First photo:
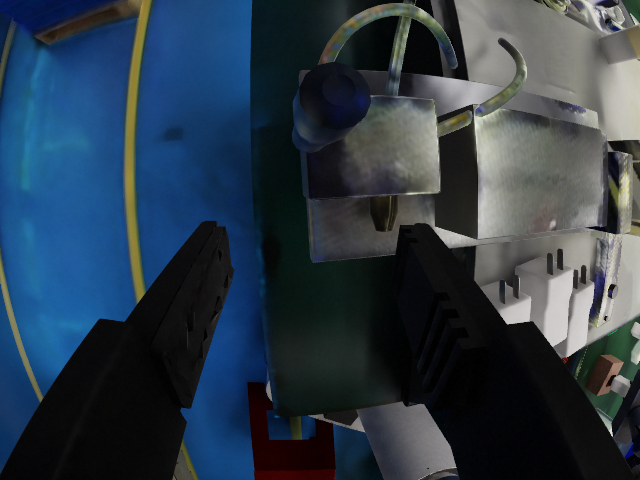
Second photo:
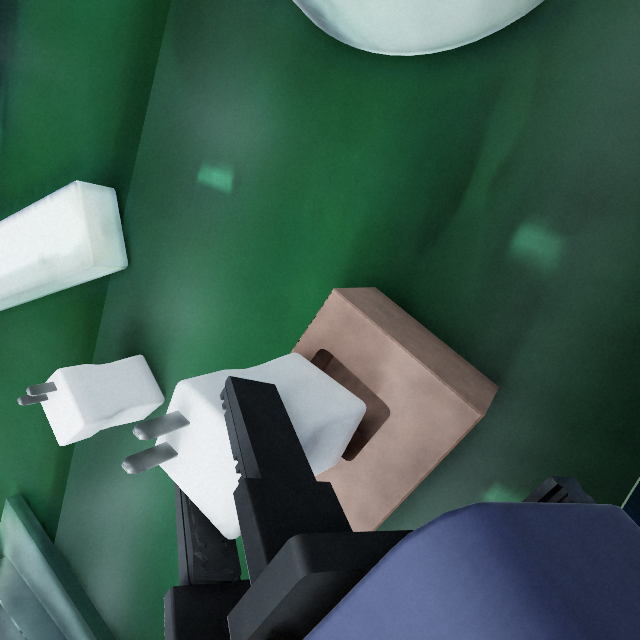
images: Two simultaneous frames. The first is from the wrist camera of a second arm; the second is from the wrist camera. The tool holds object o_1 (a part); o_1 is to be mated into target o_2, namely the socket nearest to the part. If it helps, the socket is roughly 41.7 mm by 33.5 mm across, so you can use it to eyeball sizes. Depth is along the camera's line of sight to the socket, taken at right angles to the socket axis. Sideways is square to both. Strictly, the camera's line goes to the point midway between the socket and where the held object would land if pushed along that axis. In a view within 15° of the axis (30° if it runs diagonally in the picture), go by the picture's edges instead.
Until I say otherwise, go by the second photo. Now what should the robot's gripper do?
Tilt the part's back end 3° to the near side, pivoting on its leading end. Twist it 9° clockwise, as seen from its back end. Shift the part 3 mm toward the bottom of the picture and 3 mm to the near side. Then slide it straight in.

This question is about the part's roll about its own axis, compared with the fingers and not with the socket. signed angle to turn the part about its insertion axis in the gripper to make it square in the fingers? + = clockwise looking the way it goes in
+8°
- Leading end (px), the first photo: (614, 381)
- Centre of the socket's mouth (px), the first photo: (611, 380)
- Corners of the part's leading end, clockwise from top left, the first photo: (613, 377), (619, 374), (615, 385), (608, 388)
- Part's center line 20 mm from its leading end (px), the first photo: (619, 384)
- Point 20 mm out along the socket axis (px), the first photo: (616, 384)
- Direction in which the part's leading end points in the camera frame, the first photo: [-0.18, -0.15, 0.97]
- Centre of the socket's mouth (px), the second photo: (335, 404)
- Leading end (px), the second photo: (315, 406)
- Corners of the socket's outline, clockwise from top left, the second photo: (321, 344), (394, 411), (348, 464), (284, 398)
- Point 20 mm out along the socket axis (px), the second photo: (312, 417)
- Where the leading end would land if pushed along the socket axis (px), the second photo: (325, 401)
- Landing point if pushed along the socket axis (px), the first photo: (611, 380)

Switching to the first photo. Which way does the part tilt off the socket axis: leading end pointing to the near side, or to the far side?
Near side

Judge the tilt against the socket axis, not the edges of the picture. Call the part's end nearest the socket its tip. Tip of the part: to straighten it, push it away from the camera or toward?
Away
